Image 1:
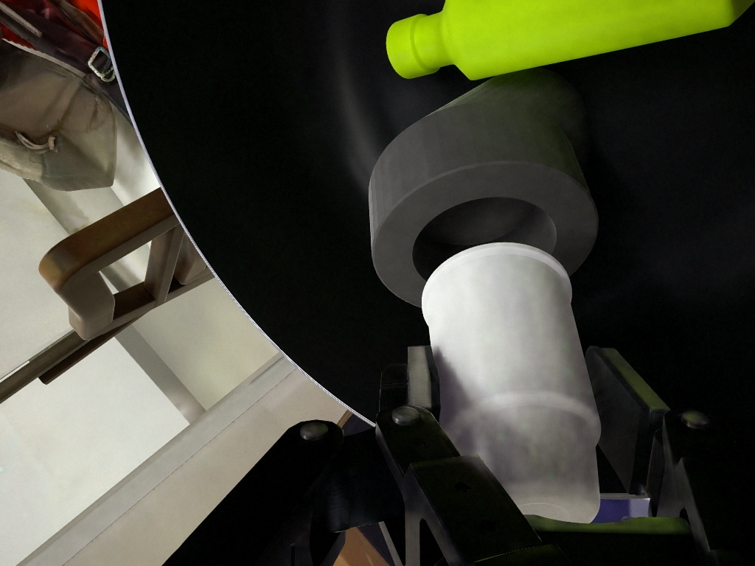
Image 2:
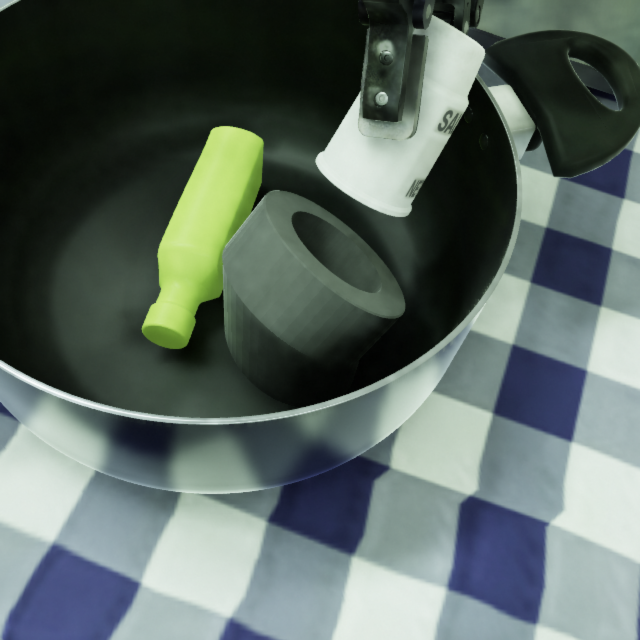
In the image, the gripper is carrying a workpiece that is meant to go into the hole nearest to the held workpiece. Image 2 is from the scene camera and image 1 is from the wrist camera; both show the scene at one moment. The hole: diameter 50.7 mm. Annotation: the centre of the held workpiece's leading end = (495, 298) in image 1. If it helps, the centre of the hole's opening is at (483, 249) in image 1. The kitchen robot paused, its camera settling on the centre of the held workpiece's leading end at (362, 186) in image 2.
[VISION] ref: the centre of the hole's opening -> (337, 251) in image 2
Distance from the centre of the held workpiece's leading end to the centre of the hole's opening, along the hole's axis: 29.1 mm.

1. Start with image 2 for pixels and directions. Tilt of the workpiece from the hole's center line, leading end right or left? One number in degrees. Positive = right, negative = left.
9

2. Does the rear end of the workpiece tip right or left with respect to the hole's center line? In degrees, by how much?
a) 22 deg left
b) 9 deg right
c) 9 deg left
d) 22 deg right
c
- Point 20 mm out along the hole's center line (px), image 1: (493, 294)
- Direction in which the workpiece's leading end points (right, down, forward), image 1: [0.02, -0.68, 0.74]
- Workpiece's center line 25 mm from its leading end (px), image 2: (393, 134)
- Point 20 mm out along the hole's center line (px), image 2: (367, 217)
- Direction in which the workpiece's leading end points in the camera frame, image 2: [-0.47, 0.76, 0.44]
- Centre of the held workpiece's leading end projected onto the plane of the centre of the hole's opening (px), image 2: (320, 236)
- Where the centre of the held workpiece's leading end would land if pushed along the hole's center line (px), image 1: (480, 230)

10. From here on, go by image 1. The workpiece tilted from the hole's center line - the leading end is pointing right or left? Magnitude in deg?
1 deg right

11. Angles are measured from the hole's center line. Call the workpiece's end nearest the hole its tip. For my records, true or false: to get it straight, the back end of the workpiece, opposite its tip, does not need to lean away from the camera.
False
